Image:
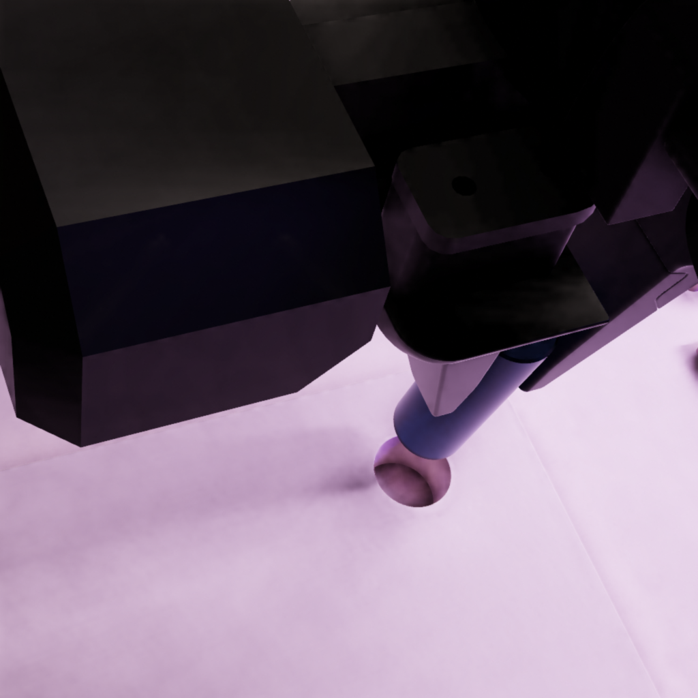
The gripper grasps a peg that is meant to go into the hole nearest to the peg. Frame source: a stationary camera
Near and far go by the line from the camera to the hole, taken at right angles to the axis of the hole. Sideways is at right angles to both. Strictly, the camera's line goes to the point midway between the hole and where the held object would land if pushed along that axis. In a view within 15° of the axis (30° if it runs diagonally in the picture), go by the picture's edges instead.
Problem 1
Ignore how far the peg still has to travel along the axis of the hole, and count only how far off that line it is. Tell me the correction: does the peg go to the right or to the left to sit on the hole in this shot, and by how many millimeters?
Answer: To the right, 2 millimeters

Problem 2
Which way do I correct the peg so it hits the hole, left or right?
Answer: right

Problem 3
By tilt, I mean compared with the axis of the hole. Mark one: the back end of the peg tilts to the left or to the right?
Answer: right

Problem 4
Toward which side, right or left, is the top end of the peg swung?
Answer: right

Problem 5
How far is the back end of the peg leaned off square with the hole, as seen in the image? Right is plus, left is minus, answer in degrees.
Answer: 5.1°

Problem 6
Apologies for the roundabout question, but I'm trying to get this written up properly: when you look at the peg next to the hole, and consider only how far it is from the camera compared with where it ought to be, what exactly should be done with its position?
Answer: Move it closer to the camera

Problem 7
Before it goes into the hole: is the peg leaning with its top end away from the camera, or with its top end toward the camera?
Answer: toward

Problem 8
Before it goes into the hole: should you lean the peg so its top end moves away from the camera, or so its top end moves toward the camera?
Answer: away
